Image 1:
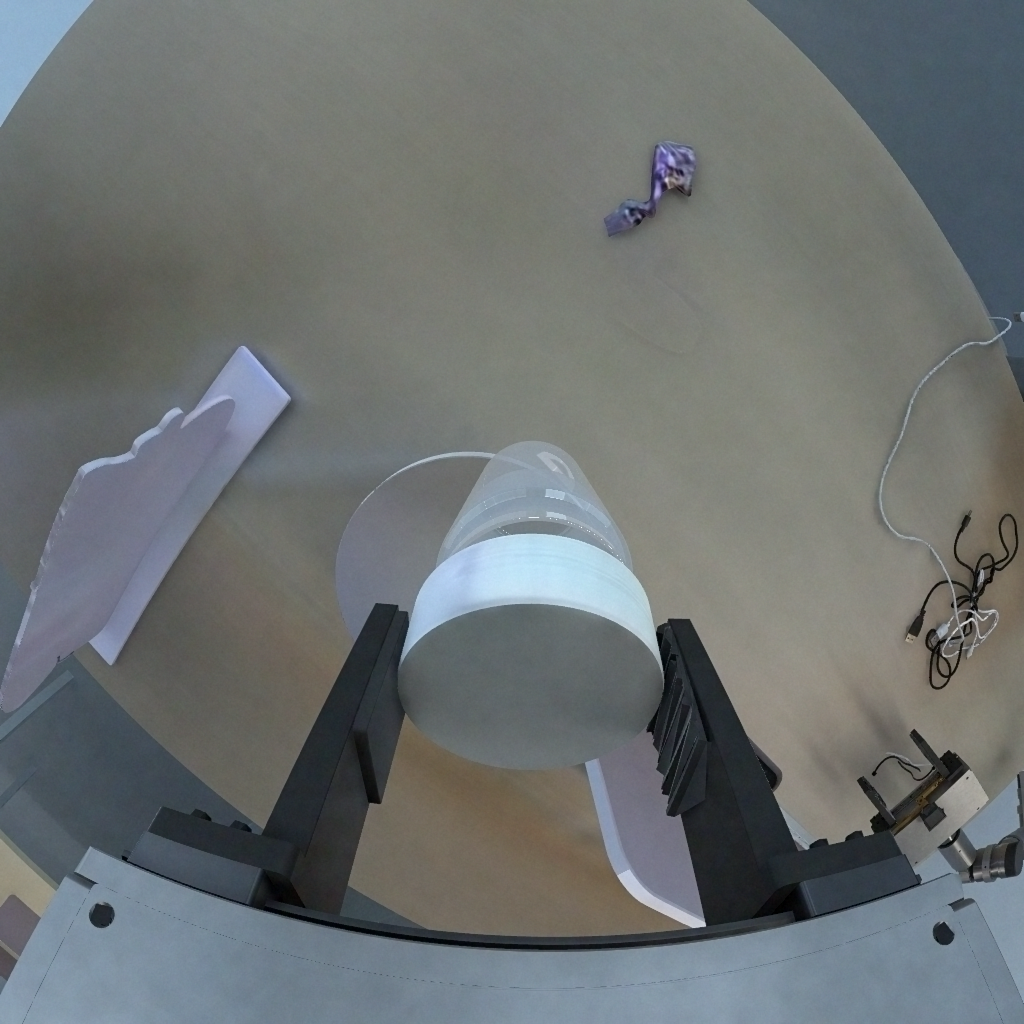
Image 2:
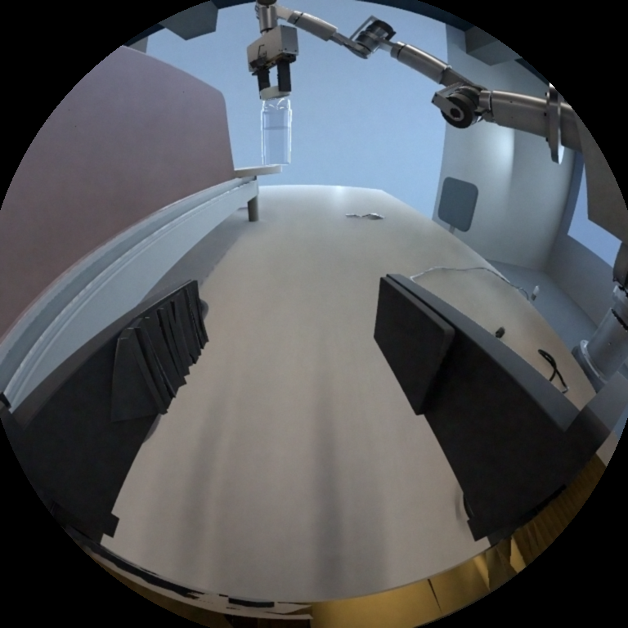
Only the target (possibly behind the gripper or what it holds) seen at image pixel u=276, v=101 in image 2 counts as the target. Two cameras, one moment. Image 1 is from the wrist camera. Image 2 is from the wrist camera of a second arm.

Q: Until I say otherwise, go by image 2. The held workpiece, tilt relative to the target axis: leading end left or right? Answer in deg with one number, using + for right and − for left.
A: 13
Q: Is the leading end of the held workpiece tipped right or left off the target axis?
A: right
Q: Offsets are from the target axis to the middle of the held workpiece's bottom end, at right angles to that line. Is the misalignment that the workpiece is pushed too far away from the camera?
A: Yes
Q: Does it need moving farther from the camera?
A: No.
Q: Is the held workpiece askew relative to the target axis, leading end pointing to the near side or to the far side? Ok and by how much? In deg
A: far side, 9°
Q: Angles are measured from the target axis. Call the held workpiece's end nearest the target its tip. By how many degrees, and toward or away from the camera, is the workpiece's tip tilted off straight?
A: 9 degrees, away from the camera.
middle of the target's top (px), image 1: (535,615)
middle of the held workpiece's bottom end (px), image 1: (532,632)
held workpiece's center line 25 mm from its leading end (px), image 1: (531,699)
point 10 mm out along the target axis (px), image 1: (535,630)
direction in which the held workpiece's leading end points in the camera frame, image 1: [0.04, -0.52, 0.86]
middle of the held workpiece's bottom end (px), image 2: (276,97)
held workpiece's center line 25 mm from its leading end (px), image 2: (274,88)
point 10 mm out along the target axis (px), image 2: (276,98)
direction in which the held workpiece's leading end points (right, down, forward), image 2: [0.17, 0.64, 0.75]
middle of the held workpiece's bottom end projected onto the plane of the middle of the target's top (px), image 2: (276,101)
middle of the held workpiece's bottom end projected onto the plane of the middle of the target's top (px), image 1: (531,614)
